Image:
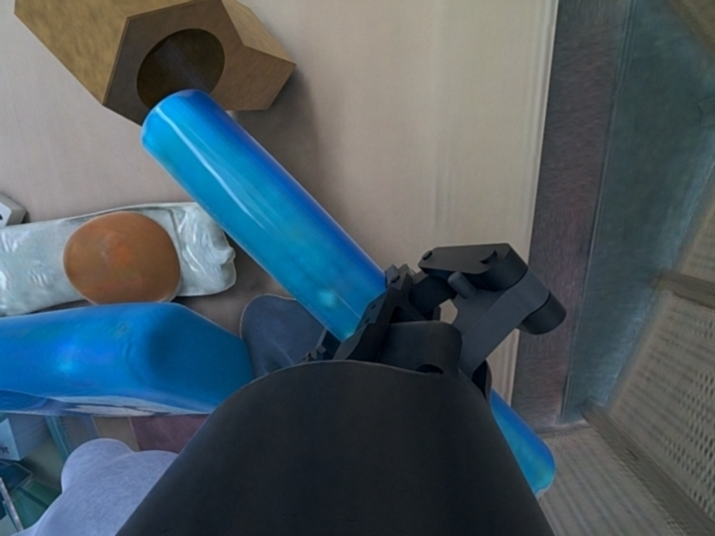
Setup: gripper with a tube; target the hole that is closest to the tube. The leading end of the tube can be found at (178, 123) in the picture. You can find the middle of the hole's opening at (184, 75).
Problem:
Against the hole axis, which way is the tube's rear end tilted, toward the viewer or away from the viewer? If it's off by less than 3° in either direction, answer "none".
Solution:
none

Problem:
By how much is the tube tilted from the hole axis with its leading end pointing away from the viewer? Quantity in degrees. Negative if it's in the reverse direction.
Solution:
0

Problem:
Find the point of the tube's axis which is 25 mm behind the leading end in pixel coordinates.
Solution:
(214, 159)

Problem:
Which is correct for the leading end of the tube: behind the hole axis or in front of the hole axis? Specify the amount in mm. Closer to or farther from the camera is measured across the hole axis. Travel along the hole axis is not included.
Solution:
5.8 mm behind

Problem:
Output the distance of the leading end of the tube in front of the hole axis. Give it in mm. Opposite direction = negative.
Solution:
-5.8

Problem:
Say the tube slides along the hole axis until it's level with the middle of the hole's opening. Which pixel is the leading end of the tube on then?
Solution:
(161, 105)

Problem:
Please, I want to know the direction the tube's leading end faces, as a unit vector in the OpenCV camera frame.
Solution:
[-0.69, -0.71, -0.14]

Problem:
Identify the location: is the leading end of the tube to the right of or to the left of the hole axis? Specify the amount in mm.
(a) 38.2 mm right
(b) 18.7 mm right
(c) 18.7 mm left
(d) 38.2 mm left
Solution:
c

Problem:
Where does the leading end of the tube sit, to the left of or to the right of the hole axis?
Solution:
Left

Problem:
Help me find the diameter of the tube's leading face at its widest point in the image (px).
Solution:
84

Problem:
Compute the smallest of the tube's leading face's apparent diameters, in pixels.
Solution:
52

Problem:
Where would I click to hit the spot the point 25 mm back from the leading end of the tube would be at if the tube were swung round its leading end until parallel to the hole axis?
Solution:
(212, 160)

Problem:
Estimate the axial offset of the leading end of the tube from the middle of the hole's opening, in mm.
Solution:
11.5
